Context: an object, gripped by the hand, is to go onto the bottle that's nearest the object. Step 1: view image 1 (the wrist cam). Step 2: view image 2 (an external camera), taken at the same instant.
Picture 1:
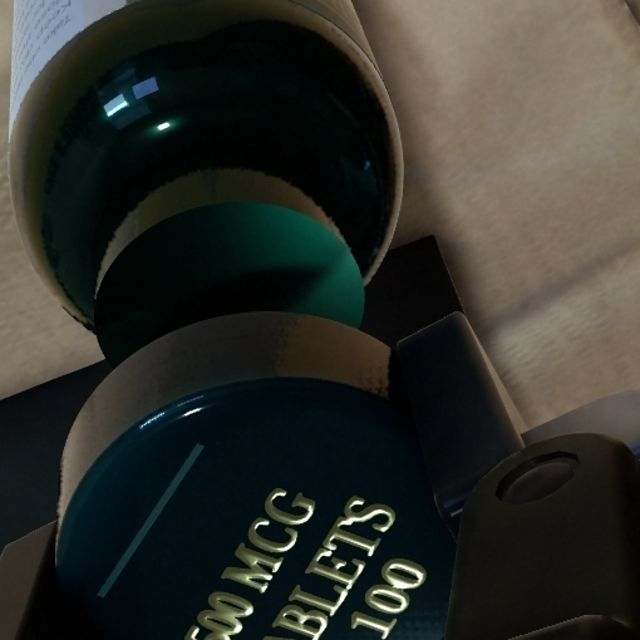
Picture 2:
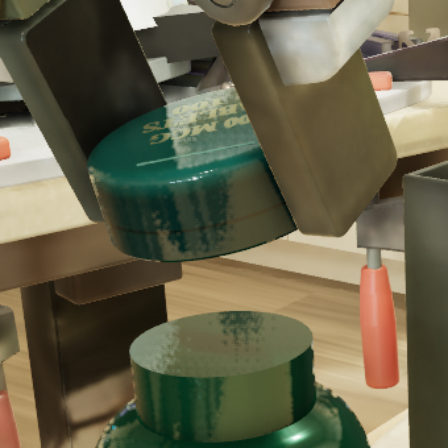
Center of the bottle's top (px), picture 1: [229, 314]
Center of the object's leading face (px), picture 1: [258, 487]
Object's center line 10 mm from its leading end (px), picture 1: [268, 547]
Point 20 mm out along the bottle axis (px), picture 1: [251, 440]
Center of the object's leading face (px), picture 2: [231, 206]
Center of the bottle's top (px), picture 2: [222, 341]
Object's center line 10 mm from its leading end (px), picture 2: [214, 149]
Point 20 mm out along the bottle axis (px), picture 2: [213, 227]
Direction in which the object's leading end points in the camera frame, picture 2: [0.19, 0.87, 0.46]
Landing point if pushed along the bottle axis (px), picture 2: [241, 336]
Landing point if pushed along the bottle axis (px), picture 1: [232, 338]
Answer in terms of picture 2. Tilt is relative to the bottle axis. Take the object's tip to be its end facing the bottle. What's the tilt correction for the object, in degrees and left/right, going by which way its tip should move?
12° left
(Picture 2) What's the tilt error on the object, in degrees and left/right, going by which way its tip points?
12° right
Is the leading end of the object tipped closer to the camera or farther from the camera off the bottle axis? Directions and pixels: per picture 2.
Farther
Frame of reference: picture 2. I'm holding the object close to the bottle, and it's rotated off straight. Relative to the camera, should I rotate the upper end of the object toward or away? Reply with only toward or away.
away
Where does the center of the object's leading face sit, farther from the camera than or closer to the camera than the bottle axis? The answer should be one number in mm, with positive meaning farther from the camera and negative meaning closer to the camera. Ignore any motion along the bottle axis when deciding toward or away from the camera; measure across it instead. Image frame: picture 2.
1.6
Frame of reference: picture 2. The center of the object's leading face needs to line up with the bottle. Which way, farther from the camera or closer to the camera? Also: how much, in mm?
Closer, 1.6 mm
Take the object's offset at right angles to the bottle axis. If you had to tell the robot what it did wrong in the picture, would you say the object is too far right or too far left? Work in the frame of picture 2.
I'd say it's too far right.
